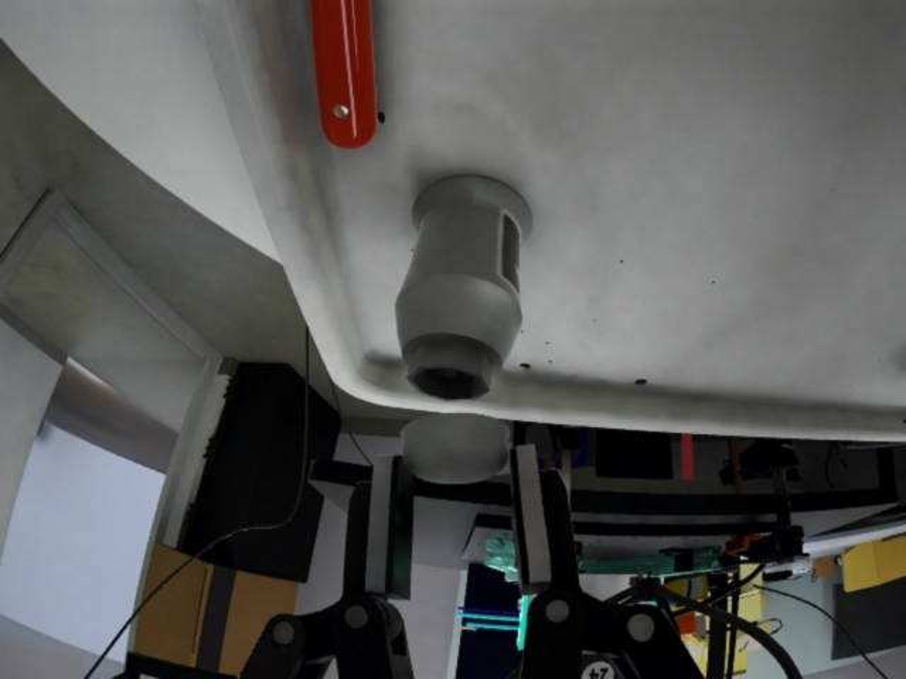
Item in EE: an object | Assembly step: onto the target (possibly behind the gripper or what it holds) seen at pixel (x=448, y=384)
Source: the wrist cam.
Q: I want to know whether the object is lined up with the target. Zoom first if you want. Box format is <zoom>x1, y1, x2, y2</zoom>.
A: <zoom>400, 290, 590, 480</zoom>
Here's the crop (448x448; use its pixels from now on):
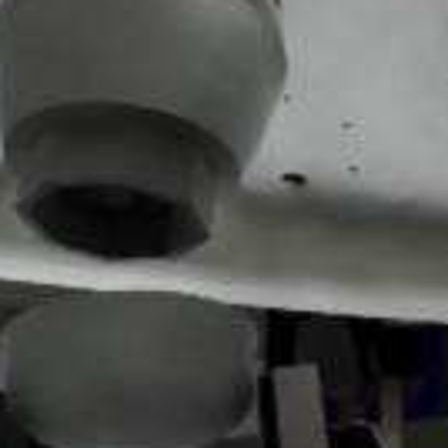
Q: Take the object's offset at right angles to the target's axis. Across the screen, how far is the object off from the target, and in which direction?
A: 4 mm to the right
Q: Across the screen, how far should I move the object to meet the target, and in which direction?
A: 4 mm to the left
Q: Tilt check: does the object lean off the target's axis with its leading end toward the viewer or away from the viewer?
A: Away
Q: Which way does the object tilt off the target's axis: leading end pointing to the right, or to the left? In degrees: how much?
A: Left, 8 deg
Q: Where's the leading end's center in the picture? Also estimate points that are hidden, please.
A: [129, 344]
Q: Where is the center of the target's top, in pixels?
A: [112, 223]
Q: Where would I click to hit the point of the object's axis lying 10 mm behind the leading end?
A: [131, 426]
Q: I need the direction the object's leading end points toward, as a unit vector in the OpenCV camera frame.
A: [-0.02, -0.82, 0.57]
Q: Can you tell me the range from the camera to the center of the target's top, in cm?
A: 13.1 cm
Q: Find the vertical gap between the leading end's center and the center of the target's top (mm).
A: 15 mm
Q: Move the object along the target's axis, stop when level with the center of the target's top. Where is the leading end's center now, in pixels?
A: [144, 229]
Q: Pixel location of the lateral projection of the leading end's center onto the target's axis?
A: [95, 338]
